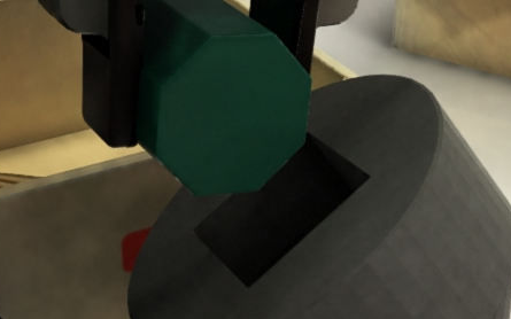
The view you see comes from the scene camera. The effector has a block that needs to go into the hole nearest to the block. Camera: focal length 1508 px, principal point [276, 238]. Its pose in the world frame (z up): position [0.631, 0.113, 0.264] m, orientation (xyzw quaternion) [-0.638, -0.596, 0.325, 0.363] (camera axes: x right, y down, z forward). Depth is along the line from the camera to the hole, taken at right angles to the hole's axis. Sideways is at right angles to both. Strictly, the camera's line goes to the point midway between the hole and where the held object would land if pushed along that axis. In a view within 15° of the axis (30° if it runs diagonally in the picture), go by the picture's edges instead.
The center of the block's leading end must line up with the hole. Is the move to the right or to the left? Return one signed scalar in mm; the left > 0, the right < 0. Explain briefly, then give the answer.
Leading end at [246, 138], hole at [277, 204]
Gap along the axis ≈ 19.7 mm
Pushed straight in, it lands at [291, 194]
Its miss has a component of 17.2 px to the right
Scale that way ≈ 4.09 px/mm
Offset = 17.2 / 4.09 = 4.2 mm
Answer: +4.2
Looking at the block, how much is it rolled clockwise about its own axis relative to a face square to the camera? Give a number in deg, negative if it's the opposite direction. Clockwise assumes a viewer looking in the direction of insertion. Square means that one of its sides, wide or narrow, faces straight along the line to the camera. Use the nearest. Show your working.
Across its leading end, its midline runs from [218, 165] to [273, 110]
Square to the camera, that would run from [217, 164] to [274, 112]
So it's rolled about 5° anticlockwise
Answer: -5
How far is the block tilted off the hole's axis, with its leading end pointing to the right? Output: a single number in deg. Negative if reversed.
+3
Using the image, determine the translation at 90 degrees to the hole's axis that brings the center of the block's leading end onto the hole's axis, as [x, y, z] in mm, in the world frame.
[0.4, -3.5, -2.5]
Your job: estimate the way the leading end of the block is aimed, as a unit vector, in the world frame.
[-0.15, 0.59, -0.80]
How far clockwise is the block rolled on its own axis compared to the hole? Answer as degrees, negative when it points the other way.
-1
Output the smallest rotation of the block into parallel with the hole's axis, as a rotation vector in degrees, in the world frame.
[-1, -6, -4]
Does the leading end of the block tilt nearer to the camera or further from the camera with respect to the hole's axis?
further
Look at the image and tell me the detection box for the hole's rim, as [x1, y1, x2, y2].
[190, 129, 372, 288]
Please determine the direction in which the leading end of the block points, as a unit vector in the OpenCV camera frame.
[0.56, 0.59, 0.59]
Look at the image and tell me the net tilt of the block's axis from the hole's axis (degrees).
7
